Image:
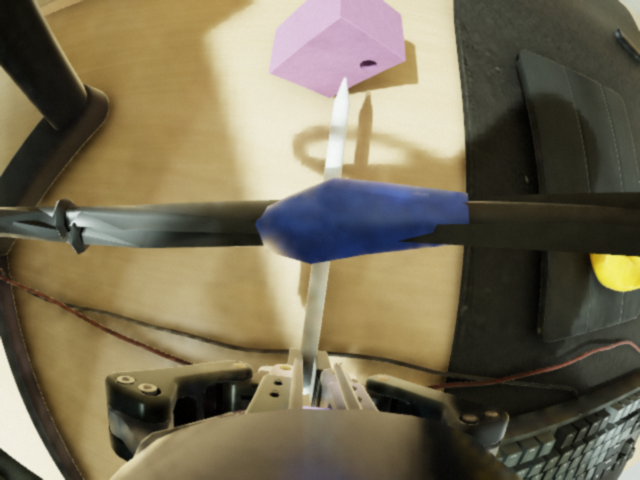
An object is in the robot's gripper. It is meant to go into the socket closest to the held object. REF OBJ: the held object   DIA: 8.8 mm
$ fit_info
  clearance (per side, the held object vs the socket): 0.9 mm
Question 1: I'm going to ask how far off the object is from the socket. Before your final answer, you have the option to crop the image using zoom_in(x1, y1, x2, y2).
zoom_in(290, 20, 400, 130)
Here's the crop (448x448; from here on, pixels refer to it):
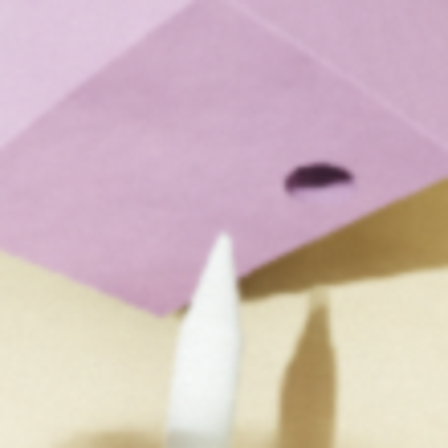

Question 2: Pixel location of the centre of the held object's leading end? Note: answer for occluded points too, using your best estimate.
(224, 236)

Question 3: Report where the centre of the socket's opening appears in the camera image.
(321, 185)

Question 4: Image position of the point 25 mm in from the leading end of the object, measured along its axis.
(205, 388)

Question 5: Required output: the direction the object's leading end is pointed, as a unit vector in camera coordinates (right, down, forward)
[0.13, -0.99, 0.03]

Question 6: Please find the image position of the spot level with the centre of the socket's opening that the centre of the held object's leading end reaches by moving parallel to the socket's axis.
(226, 180)

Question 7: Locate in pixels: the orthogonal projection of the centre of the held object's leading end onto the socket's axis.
(321, 240)

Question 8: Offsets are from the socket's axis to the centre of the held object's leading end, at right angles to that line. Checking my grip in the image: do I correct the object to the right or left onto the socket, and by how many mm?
Right, 13.6 mm

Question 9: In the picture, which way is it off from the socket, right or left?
left

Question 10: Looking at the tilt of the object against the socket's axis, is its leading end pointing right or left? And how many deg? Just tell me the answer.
Right, 4°

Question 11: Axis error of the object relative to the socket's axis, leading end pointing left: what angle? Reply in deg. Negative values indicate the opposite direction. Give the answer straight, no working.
-4
